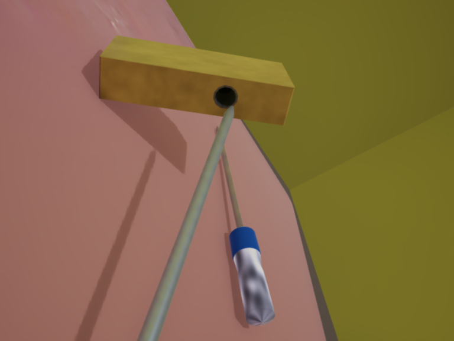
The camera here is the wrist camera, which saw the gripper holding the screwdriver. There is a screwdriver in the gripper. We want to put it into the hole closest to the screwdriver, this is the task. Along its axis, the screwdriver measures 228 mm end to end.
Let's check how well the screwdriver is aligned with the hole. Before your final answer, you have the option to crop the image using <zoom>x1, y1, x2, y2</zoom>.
<zoom>170, 80, 270, 180</zoom>
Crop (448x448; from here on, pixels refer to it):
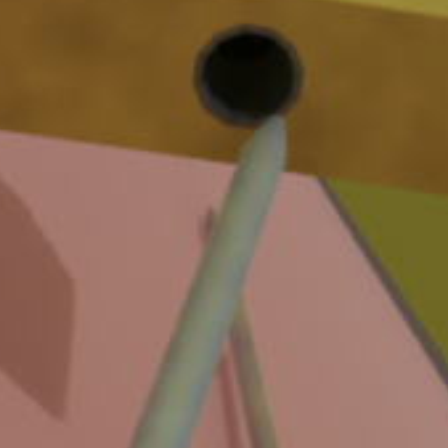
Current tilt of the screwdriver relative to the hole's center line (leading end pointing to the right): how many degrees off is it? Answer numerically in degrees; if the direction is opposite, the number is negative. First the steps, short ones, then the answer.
Leading end at (276, 122)
30 mm back along its center line: (218, 280)
If it were straight, that would be at (296, 267)
The difference has a component of 78.6 px to the left
At about 12.14 px/mm, that's 78.6 / 12.14 = 6.5 mm
Its tail end leans asin(6.5 / 30) = 13° that way, so its leading end points to the right
So: 13
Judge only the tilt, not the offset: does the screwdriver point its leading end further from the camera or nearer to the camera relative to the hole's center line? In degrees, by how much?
1° nearer
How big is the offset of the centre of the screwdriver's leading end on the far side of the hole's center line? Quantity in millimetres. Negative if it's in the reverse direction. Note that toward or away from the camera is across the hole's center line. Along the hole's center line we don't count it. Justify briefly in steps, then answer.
Leading end at (276, 122), hole at (248, 77)
Gap along the axis ≈ 3.9 mm
Pushed straight in, it lands at (274, 106)
Its miss has a component of 32.1 px further from the camera
Scale that way ≈ 9.6 px/mm
Offset = 32.1 / 9.6 = 3.3 mm
So: 3.3
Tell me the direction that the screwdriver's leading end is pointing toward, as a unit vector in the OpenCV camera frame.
[0.17, -0.57, 0.81]
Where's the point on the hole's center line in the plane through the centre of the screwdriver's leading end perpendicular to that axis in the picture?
(249, 92)
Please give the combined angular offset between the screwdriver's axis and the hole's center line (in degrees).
13
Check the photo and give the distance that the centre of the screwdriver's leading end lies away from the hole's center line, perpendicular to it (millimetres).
4.0
